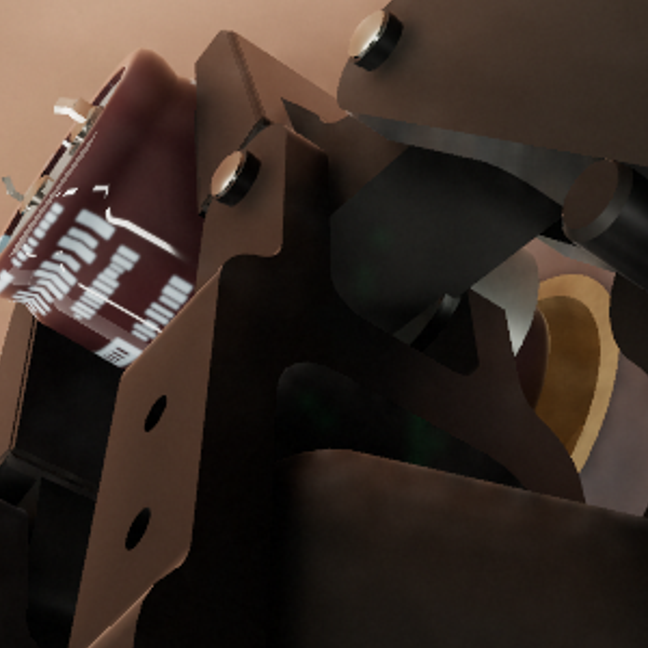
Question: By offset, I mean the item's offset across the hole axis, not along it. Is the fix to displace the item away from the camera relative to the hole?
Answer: No

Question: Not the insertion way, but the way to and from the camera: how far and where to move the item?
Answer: 3.3 mm closer to the camera
